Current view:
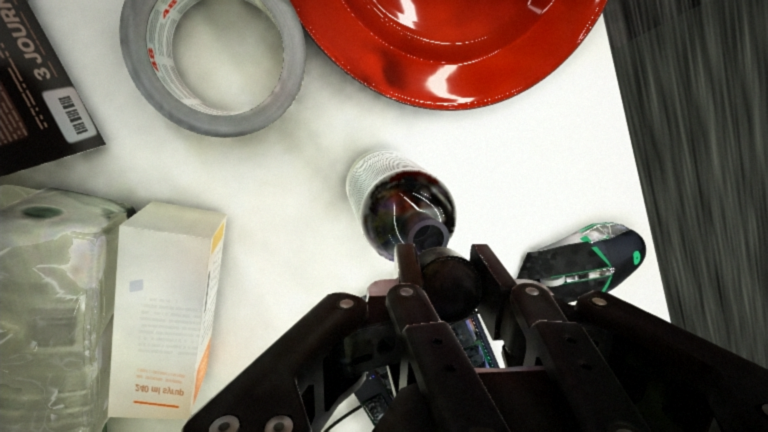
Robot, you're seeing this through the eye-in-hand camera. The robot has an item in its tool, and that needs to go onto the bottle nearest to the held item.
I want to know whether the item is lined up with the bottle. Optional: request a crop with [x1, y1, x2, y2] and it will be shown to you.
[370, 180, 530, 340]
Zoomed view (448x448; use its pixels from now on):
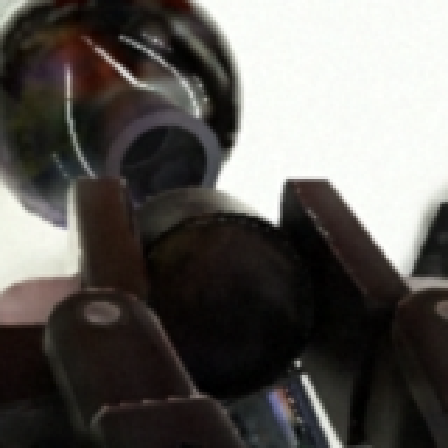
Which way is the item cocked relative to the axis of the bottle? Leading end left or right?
Right
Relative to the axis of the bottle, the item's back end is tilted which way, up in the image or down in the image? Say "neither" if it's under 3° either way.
Up
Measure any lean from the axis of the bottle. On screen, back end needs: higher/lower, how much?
Lower, 12°
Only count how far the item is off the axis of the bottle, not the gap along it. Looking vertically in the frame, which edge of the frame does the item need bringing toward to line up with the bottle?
The top edge
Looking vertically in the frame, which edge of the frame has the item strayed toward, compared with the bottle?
The bottom edge
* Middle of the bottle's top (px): (163, 167)
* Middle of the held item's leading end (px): (192, 272)
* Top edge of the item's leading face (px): (192, 184)
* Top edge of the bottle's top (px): (166, 109)
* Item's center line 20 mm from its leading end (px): (221, 309)
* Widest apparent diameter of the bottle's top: 121 px
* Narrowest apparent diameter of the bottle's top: 107 px
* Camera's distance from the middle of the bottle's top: 20.8 cm
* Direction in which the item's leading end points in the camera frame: [-0.06, -0.09, 0.99]
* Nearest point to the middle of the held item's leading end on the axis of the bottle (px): (237, 255)
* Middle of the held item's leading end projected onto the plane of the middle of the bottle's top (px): (125, 181)
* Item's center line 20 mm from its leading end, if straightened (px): (239, 337)
